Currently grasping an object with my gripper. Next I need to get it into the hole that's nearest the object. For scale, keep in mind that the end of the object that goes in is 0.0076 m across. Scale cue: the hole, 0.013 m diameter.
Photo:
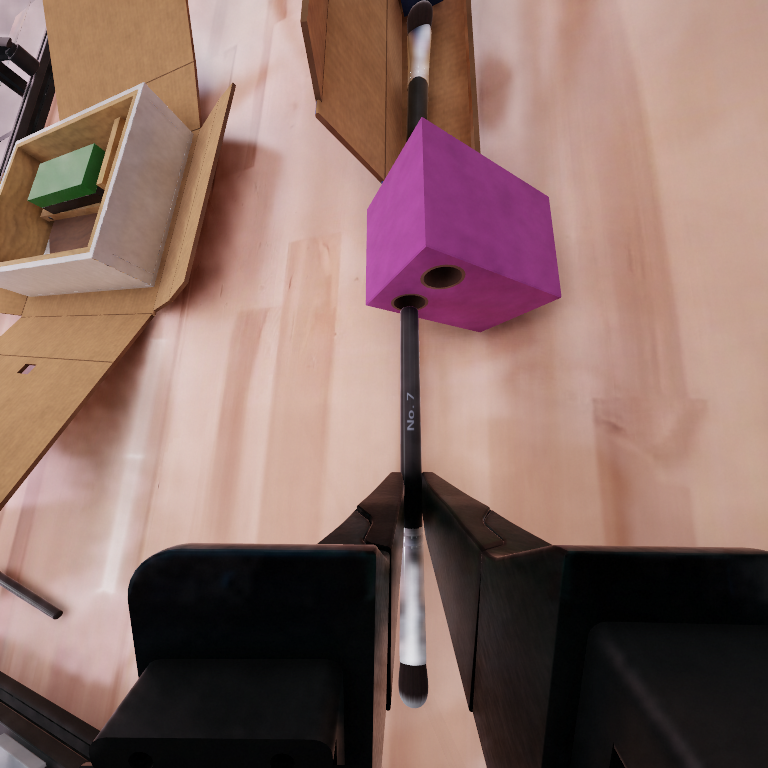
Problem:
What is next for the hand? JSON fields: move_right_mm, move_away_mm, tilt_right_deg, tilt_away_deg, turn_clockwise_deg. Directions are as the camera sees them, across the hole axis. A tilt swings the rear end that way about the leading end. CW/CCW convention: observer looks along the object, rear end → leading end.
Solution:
{"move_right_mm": 0.2, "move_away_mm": 3.2, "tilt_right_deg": 0, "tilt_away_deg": -2, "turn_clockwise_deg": 0}
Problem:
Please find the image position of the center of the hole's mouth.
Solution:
[409, 303]
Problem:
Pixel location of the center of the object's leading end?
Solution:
[409, 307]
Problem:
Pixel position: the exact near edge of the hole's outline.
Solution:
[409, 295]
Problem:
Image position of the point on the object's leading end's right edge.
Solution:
[417, 307]
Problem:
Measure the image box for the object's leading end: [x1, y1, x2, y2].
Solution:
[400, 303, 417, 310]
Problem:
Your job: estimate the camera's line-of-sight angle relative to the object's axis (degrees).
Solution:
66
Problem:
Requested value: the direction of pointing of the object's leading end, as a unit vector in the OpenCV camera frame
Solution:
[0.00, -0.99, 0.16]
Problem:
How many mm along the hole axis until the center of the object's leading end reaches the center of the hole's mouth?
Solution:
3.4 mm
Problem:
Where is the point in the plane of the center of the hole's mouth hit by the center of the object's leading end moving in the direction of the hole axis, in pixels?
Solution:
[409, 299]
